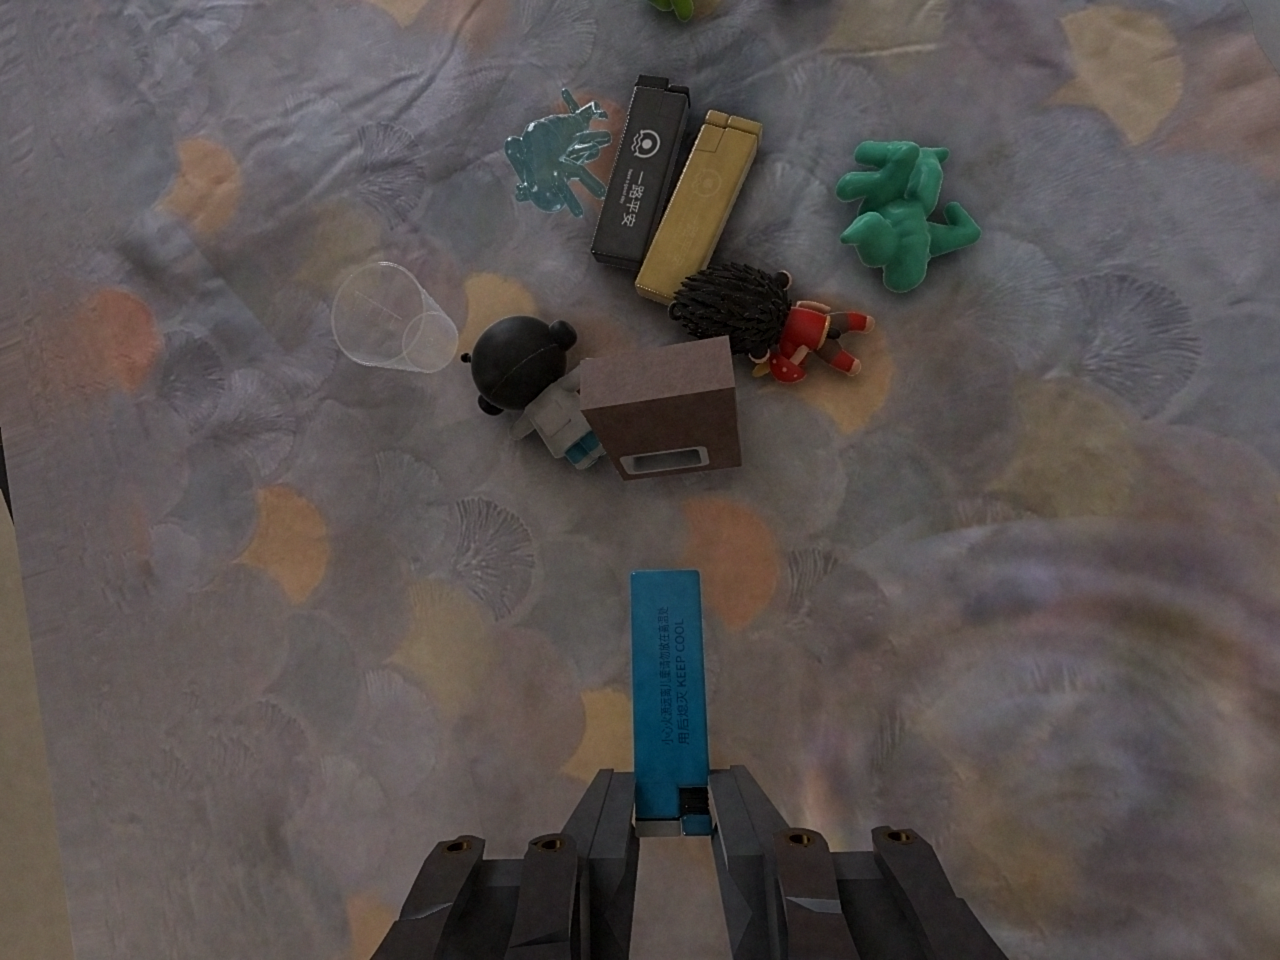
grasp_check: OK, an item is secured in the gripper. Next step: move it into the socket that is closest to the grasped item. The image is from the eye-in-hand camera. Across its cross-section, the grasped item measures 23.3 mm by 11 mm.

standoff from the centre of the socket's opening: 36 mm
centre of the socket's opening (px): (665, 461)

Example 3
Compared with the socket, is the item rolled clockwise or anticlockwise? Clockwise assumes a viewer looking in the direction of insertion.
clockwise

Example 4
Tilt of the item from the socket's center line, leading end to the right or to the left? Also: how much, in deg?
1° right
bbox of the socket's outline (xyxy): [626, 448, 702, 472]
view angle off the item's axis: 88°
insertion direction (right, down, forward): [-0.04, -0.91, 0.41]

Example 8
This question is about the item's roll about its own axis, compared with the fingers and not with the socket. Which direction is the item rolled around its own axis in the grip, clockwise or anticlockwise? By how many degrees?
0°

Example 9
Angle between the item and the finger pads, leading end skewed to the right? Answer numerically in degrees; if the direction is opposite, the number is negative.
1
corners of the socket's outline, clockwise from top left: (626, 457), (698, 448), (702, 464), (634, 472)
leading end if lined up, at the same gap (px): (671, 561)
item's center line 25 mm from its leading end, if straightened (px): (669, 647)
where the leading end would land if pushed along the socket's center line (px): (659, 475)
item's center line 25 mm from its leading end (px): (667, 647)

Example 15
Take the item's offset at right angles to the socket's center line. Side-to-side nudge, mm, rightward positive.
2 mm

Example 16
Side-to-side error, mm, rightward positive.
-2 mm

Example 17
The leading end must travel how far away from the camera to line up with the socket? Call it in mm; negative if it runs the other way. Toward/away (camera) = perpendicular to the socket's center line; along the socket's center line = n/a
-12

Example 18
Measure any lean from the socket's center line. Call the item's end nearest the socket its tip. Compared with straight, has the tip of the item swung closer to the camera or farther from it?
closer
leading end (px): (664, 570)
